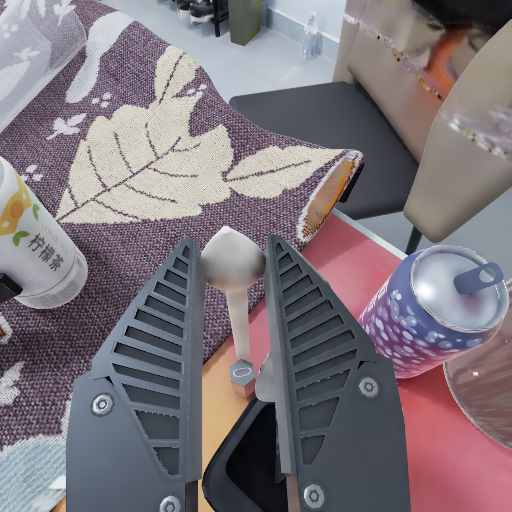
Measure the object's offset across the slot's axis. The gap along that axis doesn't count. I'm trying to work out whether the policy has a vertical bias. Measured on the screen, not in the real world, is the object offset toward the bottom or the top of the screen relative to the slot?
Top
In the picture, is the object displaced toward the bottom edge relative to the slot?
No
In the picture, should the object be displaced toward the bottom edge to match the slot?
Yes
